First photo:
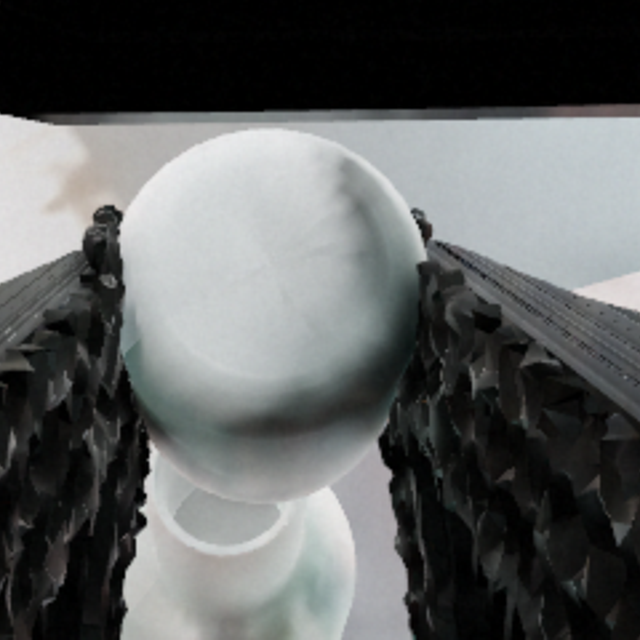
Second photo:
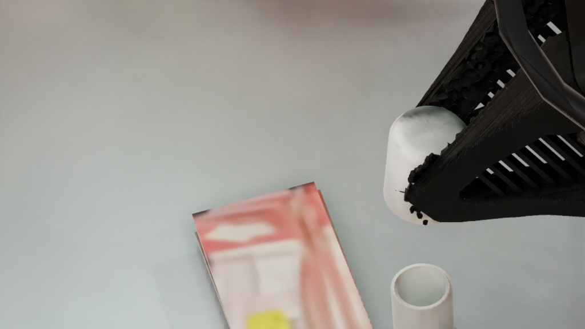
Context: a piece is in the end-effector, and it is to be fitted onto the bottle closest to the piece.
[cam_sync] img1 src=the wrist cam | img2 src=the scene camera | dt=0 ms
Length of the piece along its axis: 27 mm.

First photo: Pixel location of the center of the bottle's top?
[227, 477]
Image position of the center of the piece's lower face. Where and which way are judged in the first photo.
[265, 364]
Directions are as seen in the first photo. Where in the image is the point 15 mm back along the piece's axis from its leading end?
[267, 314]
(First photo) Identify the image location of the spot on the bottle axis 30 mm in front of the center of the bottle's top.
[227, 379]
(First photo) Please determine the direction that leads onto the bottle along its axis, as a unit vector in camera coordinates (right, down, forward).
[-0.07, 0.59, 0.80]
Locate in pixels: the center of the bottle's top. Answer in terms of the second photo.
[421, 287]
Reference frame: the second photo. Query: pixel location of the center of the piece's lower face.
[423, 193]
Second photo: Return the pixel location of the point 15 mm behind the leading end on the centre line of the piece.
[427, 159]
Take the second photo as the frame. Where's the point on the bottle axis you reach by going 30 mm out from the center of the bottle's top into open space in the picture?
[418, 223]
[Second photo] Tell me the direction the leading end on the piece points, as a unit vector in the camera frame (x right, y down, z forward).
[-0.03, 0.66, 0.75]
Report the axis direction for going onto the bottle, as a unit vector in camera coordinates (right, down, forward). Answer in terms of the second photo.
[0.08, 0.67, 0.74]
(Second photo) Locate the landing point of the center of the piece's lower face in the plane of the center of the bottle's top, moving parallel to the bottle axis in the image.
[427, 278]
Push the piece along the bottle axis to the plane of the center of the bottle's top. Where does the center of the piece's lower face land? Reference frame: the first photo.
[257, 495]
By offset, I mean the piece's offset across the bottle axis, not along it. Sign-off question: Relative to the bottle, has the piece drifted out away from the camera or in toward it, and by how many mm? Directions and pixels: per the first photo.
In toward the camera, 2.0 mm
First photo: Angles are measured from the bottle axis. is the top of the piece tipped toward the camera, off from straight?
yes
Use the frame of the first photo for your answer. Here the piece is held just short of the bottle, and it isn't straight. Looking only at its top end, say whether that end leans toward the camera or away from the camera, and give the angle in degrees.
Toward the camera, 6°
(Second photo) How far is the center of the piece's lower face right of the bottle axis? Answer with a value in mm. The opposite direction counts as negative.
2.0
